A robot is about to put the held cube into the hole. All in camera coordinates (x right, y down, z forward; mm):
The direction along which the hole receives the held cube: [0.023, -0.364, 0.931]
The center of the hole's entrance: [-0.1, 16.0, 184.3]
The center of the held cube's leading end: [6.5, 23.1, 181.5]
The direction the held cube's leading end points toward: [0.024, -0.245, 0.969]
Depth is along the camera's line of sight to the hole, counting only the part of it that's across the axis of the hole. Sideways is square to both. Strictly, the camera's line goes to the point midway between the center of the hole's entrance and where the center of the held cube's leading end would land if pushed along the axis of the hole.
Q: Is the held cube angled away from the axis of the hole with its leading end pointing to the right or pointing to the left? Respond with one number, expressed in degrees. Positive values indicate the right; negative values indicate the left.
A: 0.1
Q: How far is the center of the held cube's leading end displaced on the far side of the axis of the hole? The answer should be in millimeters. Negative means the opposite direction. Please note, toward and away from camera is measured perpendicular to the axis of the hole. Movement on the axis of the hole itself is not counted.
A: 5.5
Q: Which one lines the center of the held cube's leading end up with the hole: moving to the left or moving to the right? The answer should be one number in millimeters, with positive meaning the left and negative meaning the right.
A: 6.8
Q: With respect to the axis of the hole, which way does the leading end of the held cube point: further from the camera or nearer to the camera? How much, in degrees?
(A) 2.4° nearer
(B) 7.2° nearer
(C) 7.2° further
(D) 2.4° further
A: C
